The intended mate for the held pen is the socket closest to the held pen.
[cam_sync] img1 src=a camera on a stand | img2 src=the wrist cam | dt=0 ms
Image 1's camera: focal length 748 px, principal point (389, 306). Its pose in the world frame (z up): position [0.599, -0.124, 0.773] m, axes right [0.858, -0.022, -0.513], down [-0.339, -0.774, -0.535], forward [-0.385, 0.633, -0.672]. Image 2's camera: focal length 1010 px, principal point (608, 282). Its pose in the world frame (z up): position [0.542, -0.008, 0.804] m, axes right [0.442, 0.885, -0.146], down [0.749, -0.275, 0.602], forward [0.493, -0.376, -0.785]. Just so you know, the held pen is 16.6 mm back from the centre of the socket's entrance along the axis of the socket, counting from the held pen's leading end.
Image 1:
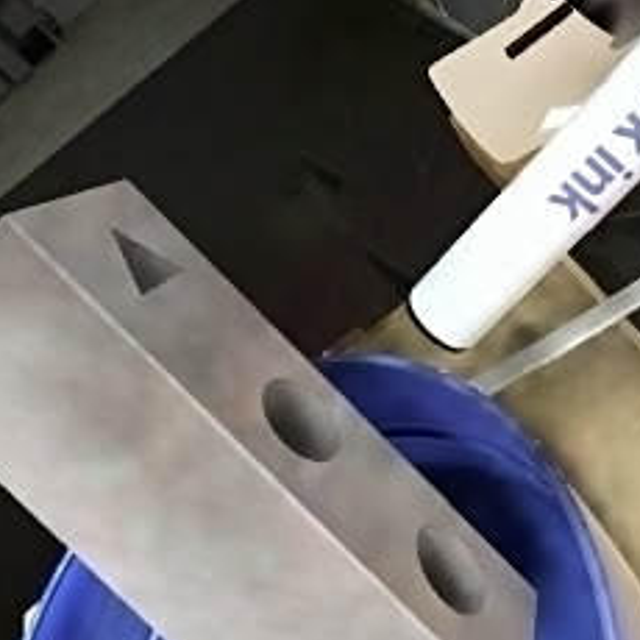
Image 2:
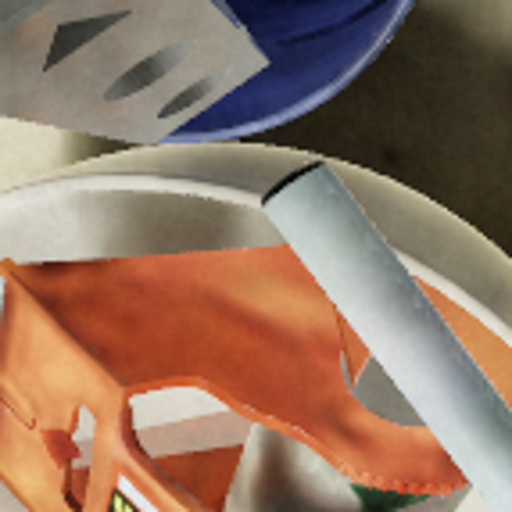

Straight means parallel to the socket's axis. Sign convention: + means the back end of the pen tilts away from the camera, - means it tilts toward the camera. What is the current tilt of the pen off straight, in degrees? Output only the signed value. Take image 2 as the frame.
-5
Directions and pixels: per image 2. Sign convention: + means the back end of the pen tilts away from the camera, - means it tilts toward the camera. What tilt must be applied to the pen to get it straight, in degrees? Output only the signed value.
+5
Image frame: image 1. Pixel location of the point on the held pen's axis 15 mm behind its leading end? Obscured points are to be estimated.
(534, 222)
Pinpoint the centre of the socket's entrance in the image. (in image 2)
(149, 71)
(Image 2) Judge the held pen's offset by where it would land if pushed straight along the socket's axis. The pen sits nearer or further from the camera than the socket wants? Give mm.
Further, 2.0 mm.
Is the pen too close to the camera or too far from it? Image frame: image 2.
Too far
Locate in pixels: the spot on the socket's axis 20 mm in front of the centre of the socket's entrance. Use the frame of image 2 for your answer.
(275, 229)
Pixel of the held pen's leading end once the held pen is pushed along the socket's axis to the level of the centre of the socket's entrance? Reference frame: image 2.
(189, 50)
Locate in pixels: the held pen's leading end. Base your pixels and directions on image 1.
(433, 326)
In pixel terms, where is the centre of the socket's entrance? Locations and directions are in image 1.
(302, 419)
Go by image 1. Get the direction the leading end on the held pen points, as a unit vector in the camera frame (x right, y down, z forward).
[-0.62, 0.68, 0.40]
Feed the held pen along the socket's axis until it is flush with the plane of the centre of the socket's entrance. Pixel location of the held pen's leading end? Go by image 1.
(330, 416)
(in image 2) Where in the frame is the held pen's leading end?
(290, 179)
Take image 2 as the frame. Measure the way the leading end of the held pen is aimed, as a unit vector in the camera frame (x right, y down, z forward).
[-0.58, -0.81, -0.11]
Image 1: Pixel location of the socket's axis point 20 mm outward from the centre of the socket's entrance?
(433, 302)
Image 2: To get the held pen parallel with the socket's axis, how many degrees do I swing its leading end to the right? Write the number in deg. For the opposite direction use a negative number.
-1
